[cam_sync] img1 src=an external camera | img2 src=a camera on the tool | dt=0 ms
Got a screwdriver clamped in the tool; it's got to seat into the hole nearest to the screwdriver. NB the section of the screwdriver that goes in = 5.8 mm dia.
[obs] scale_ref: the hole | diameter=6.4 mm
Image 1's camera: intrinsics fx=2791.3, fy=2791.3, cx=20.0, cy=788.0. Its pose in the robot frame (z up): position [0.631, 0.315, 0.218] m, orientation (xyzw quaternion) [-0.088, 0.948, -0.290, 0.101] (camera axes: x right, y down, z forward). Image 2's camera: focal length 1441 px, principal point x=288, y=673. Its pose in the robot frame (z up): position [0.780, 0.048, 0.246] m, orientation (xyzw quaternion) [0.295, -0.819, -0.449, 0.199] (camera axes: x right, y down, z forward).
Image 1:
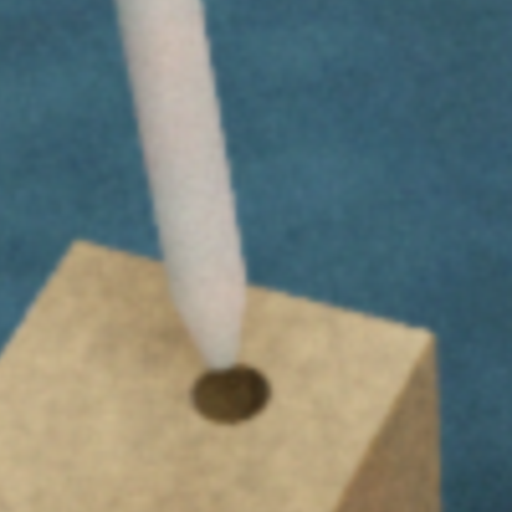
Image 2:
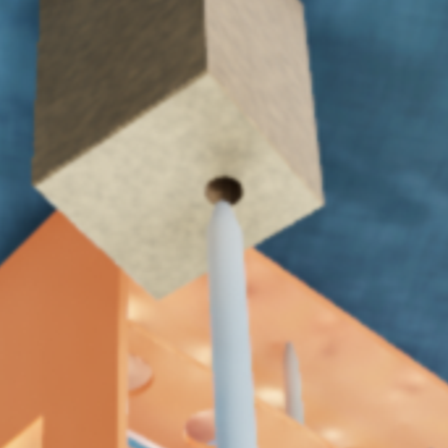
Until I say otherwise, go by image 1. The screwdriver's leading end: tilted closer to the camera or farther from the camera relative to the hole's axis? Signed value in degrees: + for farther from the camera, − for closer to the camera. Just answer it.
-5

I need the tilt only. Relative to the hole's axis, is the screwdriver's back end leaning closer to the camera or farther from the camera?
farther
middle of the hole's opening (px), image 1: x=230, y=394
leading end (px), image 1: x=220, y=358
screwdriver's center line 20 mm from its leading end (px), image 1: x=184, y=151
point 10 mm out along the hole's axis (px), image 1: x=220, y=304
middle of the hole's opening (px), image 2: x=223, y=191
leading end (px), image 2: x=222, y=207
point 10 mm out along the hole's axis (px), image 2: x=226, y=234
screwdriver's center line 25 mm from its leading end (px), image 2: x=228, y=306
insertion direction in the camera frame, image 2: [-0.06, -0.85, 0.52]
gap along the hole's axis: 4.0 mm
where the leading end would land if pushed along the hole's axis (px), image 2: x=221, y=190
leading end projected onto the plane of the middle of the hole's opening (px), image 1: x=224, y=394
